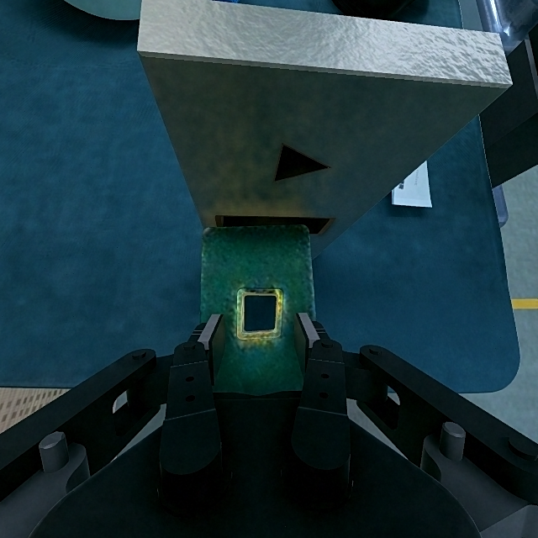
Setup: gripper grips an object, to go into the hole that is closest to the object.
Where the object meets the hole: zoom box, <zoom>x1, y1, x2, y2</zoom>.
<zoom>140, 160, 400, 420</zoom>
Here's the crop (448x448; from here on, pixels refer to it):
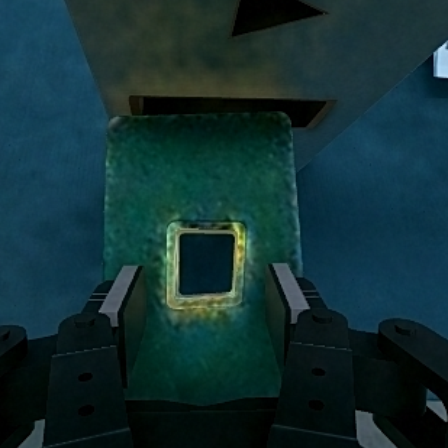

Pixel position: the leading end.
(200, 122)

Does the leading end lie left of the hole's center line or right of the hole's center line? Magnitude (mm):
12.2 mm left

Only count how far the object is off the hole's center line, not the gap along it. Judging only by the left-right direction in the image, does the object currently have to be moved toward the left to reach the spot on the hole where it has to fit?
No

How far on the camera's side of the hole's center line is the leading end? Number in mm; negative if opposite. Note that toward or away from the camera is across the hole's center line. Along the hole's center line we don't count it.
2.2

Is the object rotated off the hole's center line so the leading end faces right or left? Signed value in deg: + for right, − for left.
0

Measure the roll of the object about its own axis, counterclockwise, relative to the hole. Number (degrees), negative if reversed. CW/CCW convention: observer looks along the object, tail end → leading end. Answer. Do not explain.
5

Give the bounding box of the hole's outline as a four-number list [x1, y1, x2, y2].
[138, 97, 328, 127]

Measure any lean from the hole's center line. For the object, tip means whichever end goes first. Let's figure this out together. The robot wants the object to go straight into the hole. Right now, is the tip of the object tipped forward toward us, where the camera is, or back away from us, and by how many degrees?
Forward toward us, 3 degrees.

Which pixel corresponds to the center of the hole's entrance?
(230, 114)

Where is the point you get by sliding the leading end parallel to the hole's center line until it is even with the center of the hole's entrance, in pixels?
(200, 112)

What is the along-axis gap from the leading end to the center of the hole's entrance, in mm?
4.2

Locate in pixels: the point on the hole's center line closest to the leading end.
(230, 123)

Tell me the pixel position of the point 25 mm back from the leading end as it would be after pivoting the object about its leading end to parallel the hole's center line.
(201, 182)

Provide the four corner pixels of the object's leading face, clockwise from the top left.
(110, 113), (288, 109), (277, 130), (124, 133)

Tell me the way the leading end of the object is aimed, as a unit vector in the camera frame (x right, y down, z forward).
[-0.03, -0.99, 0.16]
